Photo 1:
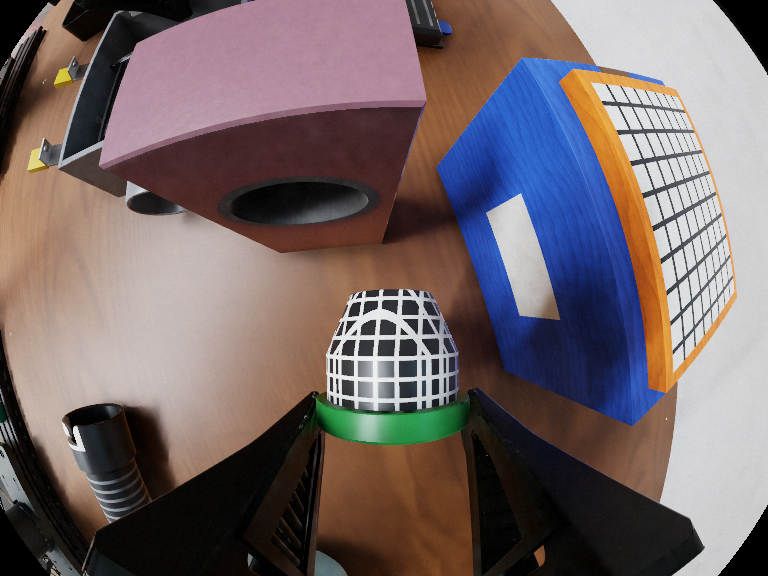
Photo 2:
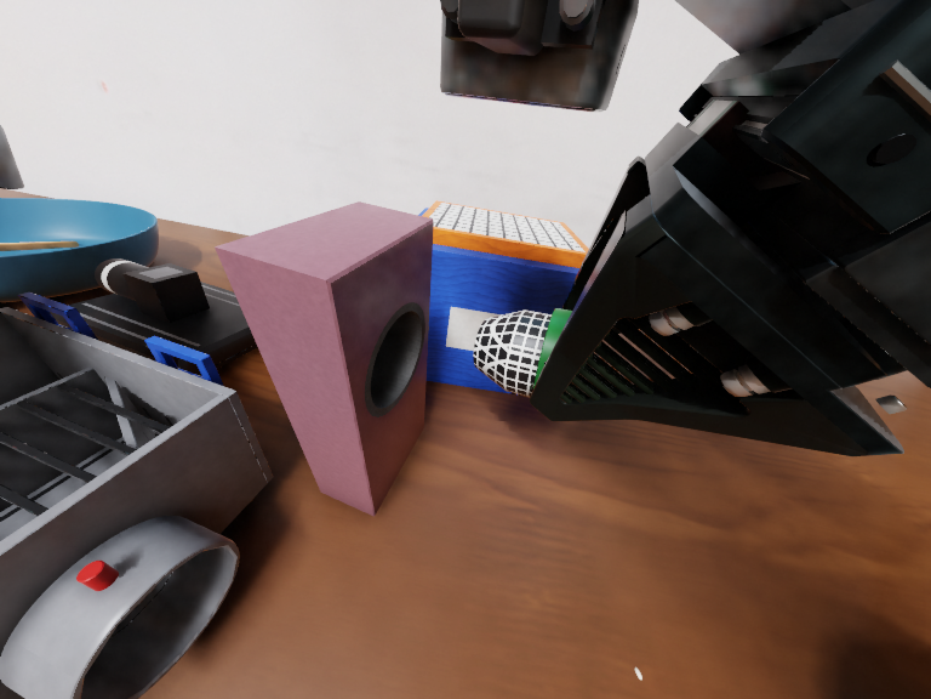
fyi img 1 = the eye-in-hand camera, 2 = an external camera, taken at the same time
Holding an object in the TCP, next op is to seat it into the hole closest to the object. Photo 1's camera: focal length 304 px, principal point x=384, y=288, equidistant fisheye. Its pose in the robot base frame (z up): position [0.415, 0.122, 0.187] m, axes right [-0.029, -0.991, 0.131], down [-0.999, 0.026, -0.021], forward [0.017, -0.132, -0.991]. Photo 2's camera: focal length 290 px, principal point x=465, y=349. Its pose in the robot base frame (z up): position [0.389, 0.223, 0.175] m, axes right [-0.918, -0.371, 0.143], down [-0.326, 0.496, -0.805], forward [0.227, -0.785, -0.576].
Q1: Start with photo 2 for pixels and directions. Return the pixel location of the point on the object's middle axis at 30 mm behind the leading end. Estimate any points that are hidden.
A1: x=544, y=357
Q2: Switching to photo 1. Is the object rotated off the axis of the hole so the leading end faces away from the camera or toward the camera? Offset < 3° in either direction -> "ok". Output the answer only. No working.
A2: Away
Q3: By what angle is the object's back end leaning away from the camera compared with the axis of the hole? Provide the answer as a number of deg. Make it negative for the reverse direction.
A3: -8
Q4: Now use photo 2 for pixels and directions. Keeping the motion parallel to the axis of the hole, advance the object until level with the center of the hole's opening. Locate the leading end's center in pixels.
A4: x=425, y=325
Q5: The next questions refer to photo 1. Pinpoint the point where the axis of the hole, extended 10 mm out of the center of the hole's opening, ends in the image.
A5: x=300, y=237
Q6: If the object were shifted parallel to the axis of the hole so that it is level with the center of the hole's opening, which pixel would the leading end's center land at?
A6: x=382, y=198
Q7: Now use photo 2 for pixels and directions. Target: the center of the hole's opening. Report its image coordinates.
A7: x=399, y=359
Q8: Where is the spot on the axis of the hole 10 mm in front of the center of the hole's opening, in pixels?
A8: x=420, y=366
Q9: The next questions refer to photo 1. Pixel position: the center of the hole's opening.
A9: x=298, y=207
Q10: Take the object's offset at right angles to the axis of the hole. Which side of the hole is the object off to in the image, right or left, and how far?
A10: Right, 27 mm
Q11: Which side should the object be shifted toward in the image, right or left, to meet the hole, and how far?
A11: Left, 27 mm
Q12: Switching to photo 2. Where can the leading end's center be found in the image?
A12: x=482, y=343
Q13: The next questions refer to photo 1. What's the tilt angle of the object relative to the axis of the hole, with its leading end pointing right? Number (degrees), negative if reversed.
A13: 5
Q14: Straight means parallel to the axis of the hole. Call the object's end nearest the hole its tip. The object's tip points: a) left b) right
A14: b
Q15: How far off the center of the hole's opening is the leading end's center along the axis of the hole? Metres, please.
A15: 0.030 m
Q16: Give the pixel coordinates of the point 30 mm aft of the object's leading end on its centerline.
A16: x=392, y=395
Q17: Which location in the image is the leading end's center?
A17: x=391, y=295
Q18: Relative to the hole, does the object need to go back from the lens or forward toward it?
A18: Back from the lens, 4 mm.
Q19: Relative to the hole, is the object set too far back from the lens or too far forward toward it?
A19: Too far forward toward the lens, 4 mm.
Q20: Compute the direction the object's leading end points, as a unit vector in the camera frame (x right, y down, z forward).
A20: [-0.01, -0.99, 0.17]
